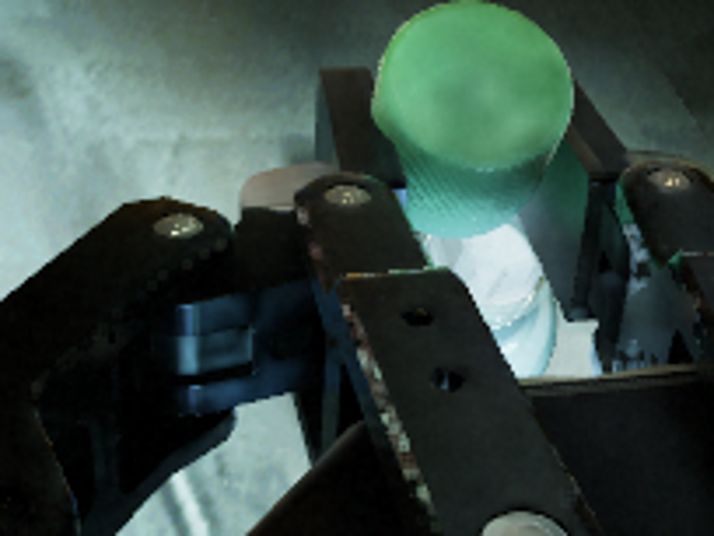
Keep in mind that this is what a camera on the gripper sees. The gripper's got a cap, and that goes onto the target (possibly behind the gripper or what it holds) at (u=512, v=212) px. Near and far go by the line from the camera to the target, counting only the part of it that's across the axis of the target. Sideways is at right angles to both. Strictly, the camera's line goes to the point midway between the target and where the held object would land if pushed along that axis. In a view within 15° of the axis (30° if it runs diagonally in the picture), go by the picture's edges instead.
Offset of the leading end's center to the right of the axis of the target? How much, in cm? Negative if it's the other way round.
-1.2
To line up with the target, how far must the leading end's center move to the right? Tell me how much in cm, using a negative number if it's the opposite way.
+1.2
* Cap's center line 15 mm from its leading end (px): (469, 109)
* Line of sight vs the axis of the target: 23.7 deg
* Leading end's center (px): (451, 158)
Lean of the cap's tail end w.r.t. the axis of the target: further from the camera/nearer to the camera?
Further
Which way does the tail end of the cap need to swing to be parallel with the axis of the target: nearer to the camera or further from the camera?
Nearer
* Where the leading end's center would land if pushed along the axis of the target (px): (429, 211)
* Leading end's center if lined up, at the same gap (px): (543, 159)
